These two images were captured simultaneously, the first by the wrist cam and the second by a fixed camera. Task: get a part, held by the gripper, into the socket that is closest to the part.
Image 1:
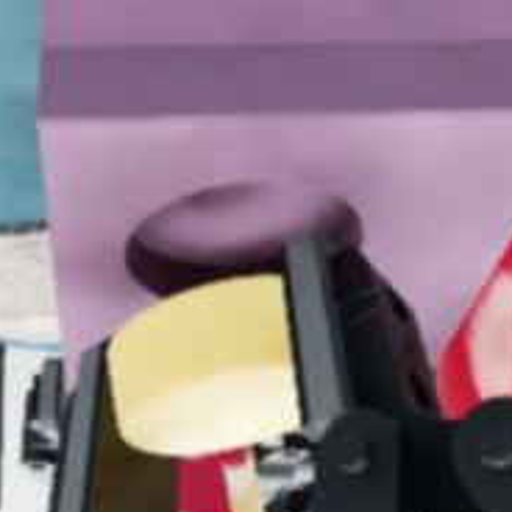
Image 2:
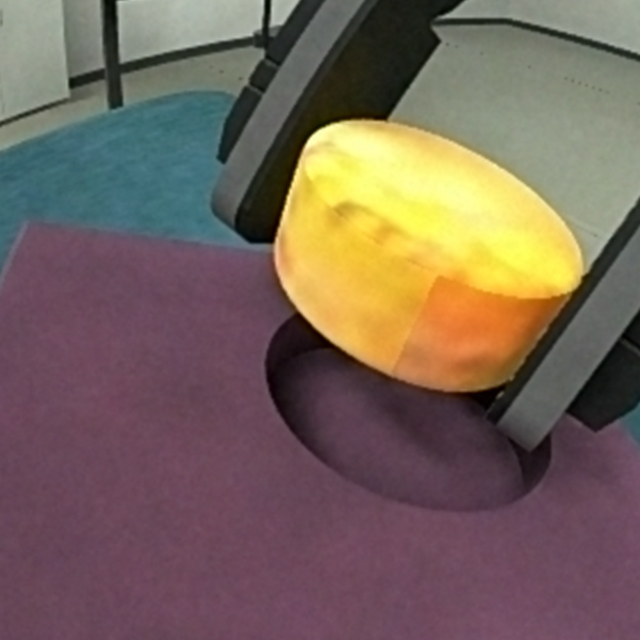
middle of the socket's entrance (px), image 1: (244, 250)
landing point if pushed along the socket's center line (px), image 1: (208, 261)
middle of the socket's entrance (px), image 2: (416, 388)

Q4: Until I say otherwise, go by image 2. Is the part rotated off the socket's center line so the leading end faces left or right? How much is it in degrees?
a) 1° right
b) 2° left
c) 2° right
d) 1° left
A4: b
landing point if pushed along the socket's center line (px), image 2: (380, 359)

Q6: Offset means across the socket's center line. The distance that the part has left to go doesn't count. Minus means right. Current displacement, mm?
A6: 6.5 mm

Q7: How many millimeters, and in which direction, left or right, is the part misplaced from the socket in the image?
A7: 6.5 mm, left
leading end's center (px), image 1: (214, 323)
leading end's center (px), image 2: (409, 289)
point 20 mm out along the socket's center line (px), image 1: (258, 353)
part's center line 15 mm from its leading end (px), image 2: (453, 199)

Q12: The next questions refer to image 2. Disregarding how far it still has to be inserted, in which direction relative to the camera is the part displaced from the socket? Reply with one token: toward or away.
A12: away

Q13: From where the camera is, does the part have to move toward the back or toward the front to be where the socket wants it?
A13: front
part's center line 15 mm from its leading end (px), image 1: (236, 407)
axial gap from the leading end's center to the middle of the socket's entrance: 12.4 mm

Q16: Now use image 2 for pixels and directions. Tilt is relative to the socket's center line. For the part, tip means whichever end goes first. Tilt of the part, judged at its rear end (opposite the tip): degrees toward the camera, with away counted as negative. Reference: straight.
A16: 8°
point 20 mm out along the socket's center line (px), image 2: (470, 271)

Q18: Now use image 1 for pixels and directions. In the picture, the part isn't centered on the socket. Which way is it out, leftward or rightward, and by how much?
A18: Leftward, 6.9 mm

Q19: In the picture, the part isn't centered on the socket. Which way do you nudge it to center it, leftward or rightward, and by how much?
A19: Rightward, 6.9 mm
